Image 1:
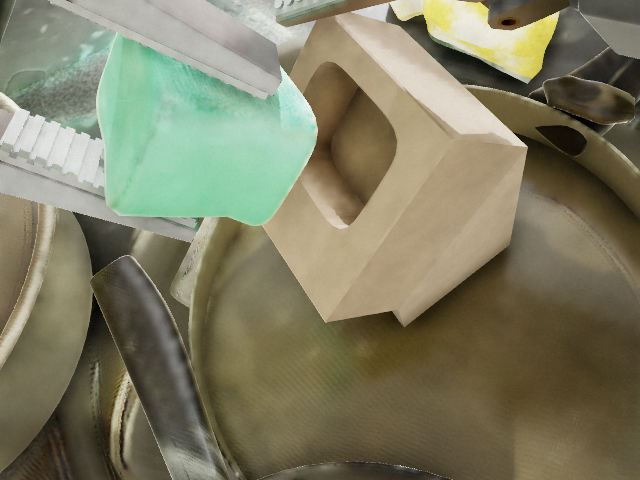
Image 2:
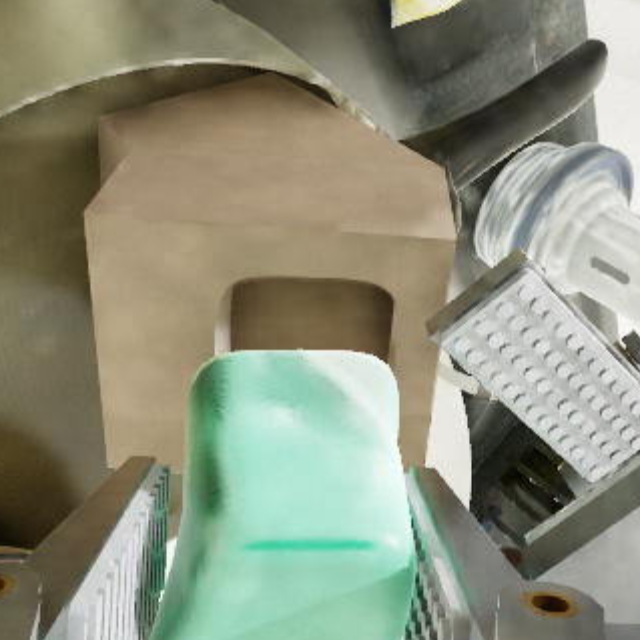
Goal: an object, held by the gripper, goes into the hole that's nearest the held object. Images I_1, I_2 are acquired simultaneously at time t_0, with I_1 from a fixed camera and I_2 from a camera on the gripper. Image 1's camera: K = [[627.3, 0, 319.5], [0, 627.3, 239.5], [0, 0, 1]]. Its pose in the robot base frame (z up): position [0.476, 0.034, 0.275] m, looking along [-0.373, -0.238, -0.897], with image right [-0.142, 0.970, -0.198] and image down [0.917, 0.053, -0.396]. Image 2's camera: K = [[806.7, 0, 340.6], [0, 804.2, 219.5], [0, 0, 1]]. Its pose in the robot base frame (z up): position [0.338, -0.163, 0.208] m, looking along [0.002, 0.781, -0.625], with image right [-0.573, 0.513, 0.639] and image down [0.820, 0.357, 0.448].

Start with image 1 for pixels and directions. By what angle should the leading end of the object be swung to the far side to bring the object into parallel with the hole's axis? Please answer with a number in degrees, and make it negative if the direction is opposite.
+1.2

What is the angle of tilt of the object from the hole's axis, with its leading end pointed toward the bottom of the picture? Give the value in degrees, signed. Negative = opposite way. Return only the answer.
+4.9
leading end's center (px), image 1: x=258, y=135
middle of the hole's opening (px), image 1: x=333, y=144
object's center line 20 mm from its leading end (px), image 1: x=199, y=124
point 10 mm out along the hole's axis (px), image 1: x=310, y=142
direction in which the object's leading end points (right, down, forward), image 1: [0.75, 0.04, 0.66]
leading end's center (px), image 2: x=289, y=451
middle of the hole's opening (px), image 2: x=303, y=366
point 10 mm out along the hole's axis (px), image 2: x=298, y=394
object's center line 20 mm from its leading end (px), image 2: x=284, y=528
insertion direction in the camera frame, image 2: [0.05, -0.45, 0.89]
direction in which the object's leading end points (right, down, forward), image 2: [-0.01, -0.39, 0.92]
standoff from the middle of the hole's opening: 29.4 mm
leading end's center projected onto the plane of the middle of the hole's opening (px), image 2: x=303, y=360
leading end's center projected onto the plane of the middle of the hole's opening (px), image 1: x=331, y=141

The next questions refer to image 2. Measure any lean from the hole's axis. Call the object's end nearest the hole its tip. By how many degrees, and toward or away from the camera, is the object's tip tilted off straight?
4.0 degrees, away from the camera.
